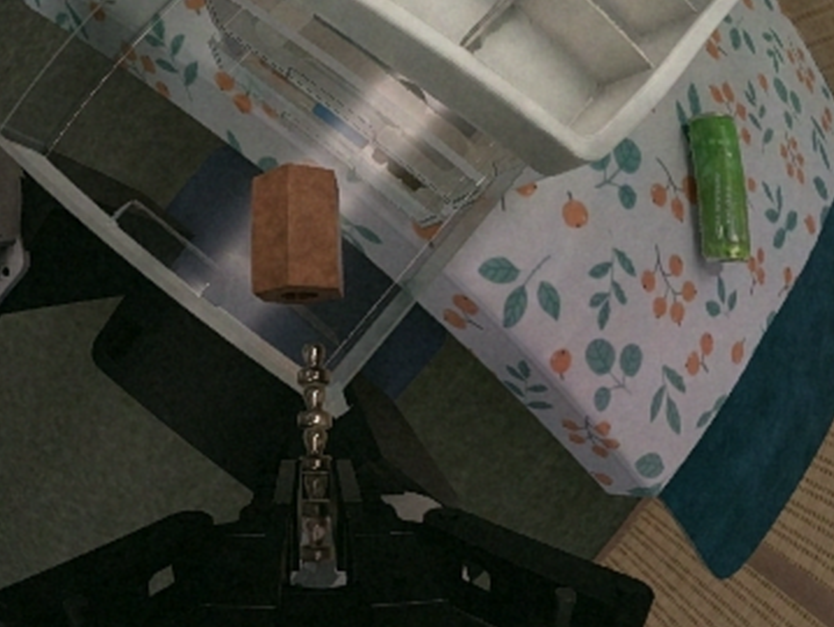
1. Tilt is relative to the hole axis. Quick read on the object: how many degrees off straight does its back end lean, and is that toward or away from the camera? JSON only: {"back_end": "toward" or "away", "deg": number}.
{"back_end": "toward", "deg": 13}

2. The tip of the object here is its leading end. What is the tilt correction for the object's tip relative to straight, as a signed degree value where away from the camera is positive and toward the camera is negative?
-13°

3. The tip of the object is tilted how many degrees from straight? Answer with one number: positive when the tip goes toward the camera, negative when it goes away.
-13°

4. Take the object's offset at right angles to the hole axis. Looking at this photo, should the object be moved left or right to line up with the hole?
It should be moved left.

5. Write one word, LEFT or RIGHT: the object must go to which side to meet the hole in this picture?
LEFT
